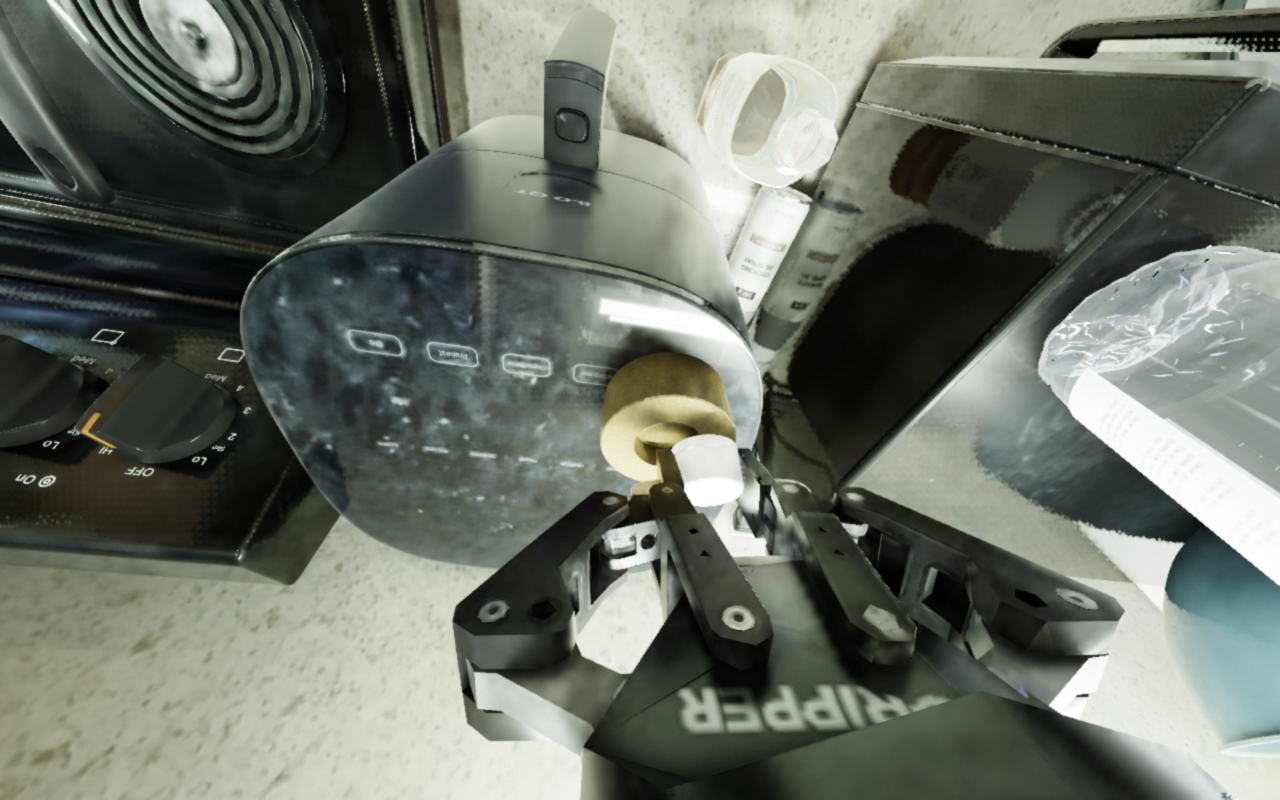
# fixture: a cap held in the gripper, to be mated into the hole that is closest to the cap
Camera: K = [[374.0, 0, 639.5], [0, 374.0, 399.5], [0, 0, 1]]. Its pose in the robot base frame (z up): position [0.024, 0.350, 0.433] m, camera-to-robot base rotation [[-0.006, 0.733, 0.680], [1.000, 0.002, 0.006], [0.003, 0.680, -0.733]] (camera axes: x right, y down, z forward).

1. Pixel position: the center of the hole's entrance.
(668, 445)

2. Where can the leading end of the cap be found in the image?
(703, 451)

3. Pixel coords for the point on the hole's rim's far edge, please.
(671, 466)

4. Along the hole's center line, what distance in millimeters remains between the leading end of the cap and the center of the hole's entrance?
4.3 mm

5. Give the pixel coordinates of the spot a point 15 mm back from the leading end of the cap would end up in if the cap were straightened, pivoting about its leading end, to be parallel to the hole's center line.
(707, 480)

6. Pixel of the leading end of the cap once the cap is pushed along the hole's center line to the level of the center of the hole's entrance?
(702, 444)

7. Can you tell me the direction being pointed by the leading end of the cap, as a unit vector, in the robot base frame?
[-0.18, -0.02, -0.98]

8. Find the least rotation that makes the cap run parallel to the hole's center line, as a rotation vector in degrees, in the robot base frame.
[1, -10, 0]

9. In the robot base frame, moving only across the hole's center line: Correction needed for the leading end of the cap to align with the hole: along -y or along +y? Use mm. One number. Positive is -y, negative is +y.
15.2

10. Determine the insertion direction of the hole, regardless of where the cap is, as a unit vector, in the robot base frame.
[0.00, 0.00, -1.00]

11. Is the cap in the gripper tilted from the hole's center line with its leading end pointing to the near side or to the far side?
near side
